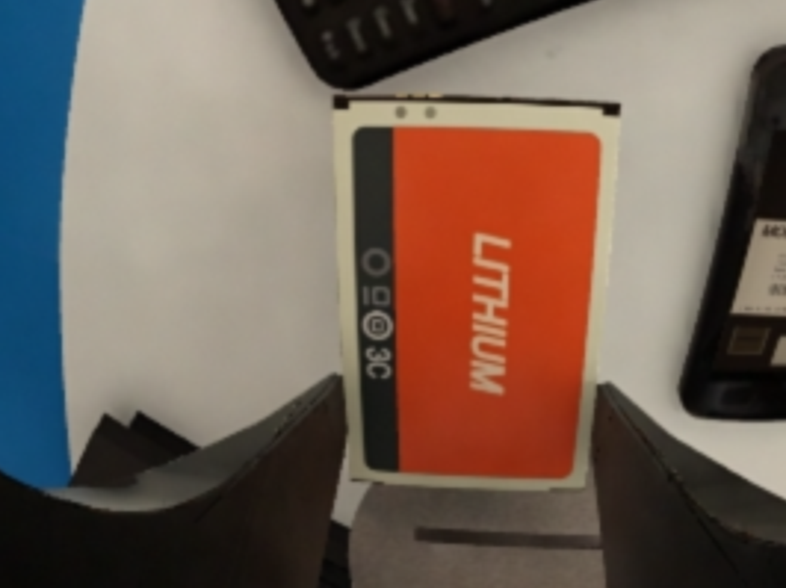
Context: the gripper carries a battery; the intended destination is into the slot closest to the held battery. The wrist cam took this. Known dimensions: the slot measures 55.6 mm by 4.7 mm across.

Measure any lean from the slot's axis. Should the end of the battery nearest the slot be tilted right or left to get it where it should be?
left
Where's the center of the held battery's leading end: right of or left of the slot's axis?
Left
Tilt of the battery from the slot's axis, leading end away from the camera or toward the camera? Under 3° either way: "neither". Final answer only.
Toward
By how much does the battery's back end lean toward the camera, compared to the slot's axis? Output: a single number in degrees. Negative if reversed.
-13
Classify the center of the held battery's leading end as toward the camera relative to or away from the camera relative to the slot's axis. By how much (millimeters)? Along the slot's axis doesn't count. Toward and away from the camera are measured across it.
0 mm
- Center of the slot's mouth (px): (523, 540)
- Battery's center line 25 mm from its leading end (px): (468, 390)
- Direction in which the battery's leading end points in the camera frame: [-0.02, 0.94, 0.34]
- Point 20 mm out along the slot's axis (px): (532, 490)
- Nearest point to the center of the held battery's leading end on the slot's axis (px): (532, 491)
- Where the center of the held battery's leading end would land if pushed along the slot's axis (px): (463, 532)
